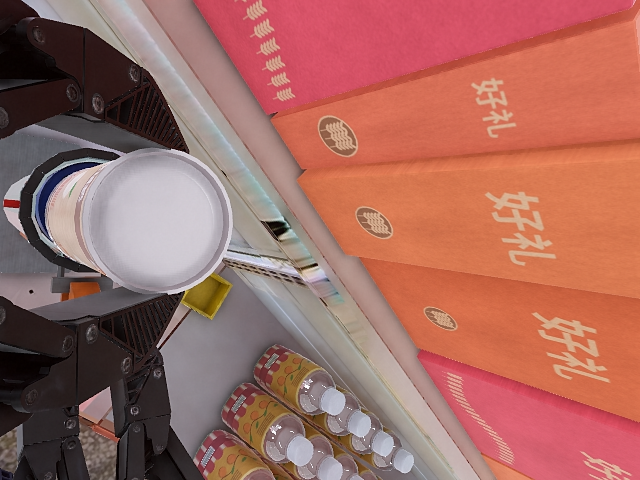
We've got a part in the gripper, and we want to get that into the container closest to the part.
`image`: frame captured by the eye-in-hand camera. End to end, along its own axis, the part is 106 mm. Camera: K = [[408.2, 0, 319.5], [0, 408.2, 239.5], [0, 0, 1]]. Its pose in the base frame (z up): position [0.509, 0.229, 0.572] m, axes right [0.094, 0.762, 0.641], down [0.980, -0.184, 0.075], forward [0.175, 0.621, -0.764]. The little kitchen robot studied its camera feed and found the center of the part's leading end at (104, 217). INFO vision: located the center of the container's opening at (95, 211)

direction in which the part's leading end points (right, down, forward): [-0.65, -0.06, 0.76]
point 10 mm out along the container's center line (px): (99, 211)

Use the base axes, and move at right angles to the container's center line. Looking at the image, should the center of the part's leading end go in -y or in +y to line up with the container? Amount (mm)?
-y, 2 mm

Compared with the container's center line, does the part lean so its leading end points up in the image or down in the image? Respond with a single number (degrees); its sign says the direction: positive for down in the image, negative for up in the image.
1

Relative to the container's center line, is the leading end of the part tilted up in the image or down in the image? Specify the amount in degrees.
down, 1 deg

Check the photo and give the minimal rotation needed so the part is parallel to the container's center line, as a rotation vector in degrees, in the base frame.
[1, 1, 0]
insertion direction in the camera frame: [-0.64, -0.08, 0.76]

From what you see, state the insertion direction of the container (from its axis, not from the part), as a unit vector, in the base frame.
[0.00, 0.00, -1.00]

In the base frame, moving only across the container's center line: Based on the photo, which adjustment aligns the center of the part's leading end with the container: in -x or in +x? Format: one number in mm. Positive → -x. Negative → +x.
4
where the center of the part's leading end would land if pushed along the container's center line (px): (100, 217)

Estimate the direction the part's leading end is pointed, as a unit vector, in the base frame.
[0.01, -0.01, -1.00]

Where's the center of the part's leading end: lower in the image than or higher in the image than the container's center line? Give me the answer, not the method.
lower

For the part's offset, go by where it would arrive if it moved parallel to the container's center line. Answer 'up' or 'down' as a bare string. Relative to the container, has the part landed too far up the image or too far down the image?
down
